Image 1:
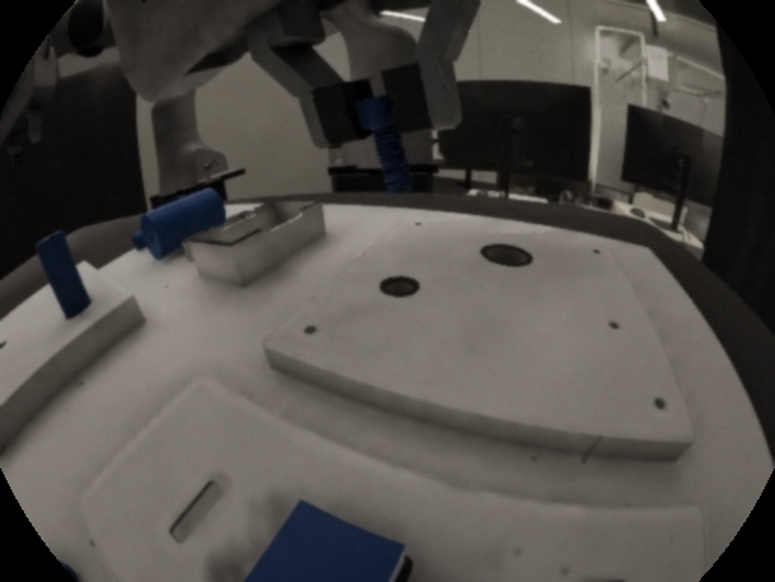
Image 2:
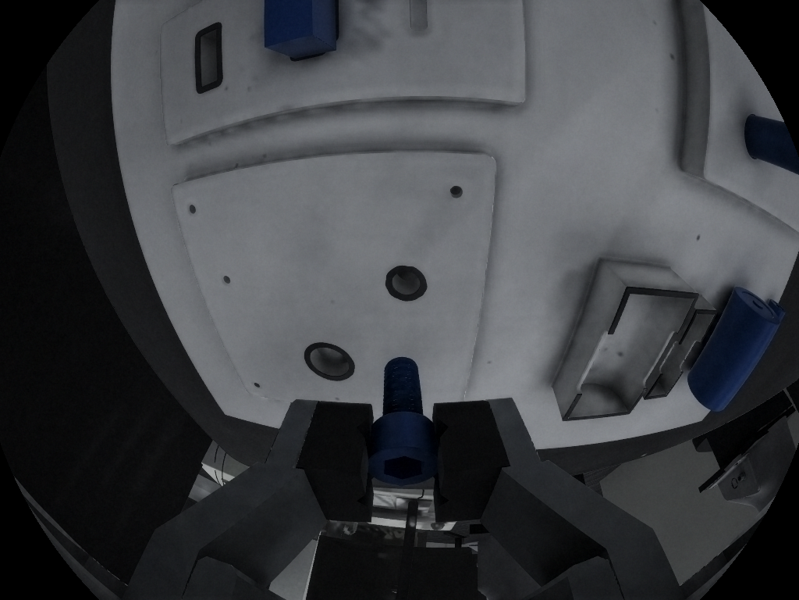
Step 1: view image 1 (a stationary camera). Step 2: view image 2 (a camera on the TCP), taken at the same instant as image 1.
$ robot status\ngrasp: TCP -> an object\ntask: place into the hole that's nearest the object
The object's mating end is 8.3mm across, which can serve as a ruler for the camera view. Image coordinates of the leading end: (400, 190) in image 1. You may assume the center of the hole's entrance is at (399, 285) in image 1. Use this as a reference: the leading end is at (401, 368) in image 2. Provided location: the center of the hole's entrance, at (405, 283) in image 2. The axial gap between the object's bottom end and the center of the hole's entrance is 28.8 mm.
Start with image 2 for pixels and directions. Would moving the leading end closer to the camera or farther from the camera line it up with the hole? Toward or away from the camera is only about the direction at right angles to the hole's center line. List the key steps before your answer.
Image 2: leading end at (401, 368), hole at (405, 283)
Image 1: leading end at (400, 190), hole at (399, 285)
Let g be the gap along the axis, d the offset away from image 2's camera, and s the offset to the right in image 2
s ≈ 2.8 mm
In image 2 it looks 20.5 mm out along the axis: 0.5 g + 0.86 d - 0.03 s = 20.5
In image 1 it looks 28.6 mm out along the axis: 0.86 g + 0.43 d + 0.26 s = 28.6
Solving: g = 28.8 mm, d = 7.2 mm
Answer: Closer

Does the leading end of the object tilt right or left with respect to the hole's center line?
Left

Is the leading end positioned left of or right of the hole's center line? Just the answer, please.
Right

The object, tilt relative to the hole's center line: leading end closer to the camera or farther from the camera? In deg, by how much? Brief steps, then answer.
If it were straight, the object would be seen about 47° from end-on
It's seen about 37° from end-on
Its rear end leans 47 - 37 = 10° closer to the camera, so its leading end points farther from the camera
Answer: Farther, 10°

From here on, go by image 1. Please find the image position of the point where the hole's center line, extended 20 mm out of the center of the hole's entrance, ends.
(397, 225)

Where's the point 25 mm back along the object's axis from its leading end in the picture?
(381, 109)

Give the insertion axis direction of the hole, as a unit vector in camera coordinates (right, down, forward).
[0.05, 0.85, 0.52]

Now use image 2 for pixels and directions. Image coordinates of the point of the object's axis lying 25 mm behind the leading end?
(402, 451)

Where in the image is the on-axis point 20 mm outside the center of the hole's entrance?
(398, 323)

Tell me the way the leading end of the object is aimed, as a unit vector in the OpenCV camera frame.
[-0.01, -0.40, 0.91]

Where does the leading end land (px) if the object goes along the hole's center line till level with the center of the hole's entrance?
(411, 303)

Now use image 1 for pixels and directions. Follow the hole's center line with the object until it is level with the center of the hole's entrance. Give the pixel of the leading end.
(402, 274)
